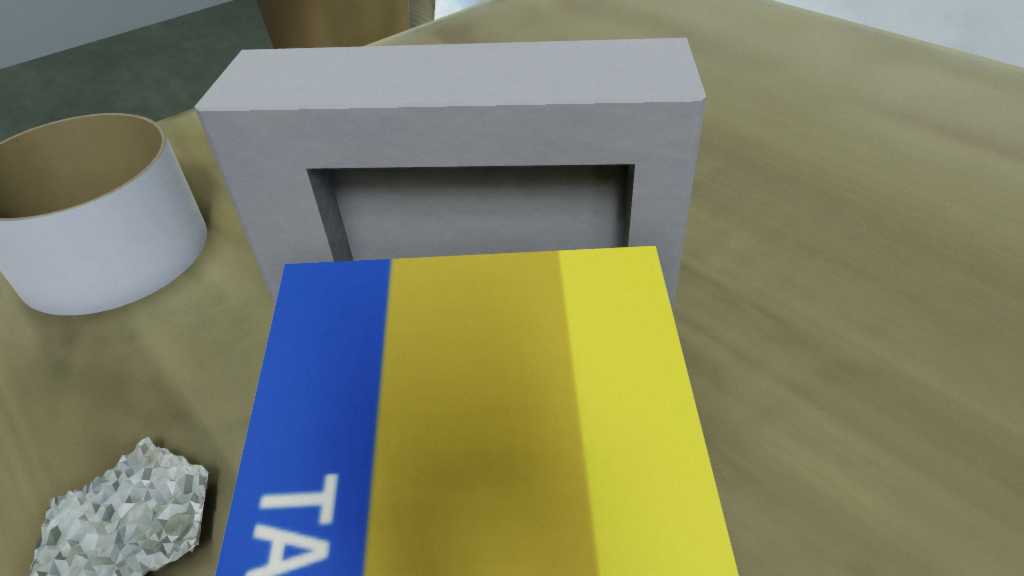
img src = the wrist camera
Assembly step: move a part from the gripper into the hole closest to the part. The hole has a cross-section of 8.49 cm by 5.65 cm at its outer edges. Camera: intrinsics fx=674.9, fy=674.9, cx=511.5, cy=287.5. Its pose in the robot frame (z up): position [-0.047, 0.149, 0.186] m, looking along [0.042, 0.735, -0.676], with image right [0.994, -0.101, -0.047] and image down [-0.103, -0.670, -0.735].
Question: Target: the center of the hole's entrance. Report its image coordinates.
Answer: (477, 251)

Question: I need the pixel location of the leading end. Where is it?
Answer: (478, 327)

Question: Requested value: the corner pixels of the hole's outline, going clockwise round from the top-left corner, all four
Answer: (306, 168), (635, 164), (621, 321), (351, 320)

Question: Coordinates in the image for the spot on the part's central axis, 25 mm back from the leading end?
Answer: (479, 413)

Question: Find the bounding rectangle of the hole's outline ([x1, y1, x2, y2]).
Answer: [306, 164, 635, 321]

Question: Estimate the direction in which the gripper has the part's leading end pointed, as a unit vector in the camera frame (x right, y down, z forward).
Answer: [-0.05, -0.77, 0.64]

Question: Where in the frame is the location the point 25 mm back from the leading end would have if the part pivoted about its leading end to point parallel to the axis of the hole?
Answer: (468, 405)

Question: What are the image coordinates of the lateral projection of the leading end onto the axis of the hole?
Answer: (467, 320)

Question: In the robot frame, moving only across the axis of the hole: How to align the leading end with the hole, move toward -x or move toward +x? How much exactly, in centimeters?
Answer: 0.3 cm -x

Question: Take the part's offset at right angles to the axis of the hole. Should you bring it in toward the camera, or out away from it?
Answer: In toward the camera

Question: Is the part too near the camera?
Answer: No

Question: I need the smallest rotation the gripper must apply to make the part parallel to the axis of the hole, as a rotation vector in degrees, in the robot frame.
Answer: [-8, 1, -6]

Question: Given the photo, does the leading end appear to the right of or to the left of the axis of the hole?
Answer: right

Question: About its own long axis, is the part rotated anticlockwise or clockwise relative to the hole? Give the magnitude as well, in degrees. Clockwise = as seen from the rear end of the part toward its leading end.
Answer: 2 deg clockwise

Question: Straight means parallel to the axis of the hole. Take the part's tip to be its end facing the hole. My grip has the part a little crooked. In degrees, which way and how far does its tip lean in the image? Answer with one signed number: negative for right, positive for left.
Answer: 7°

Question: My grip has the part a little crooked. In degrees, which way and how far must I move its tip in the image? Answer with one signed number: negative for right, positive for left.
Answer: -7°

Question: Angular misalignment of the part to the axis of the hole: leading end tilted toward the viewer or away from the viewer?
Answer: toward

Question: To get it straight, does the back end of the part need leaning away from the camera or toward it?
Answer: Toward the camera
